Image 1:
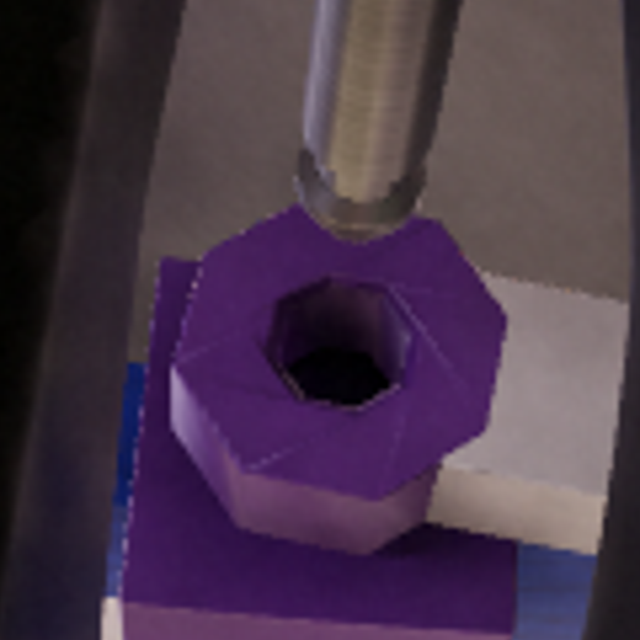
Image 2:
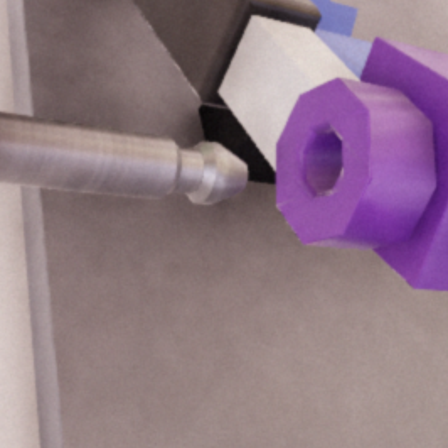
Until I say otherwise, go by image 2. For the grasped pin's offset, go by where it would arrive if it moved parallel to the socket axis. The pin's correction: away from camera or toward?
Toward the camera.

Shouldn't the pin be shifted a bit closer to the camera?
Yes

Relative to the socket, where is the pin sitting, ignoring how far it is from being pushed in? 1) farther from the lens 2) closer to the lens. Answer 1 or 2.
1

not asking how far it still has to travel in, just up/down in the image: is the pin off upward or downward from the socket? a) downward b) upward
a
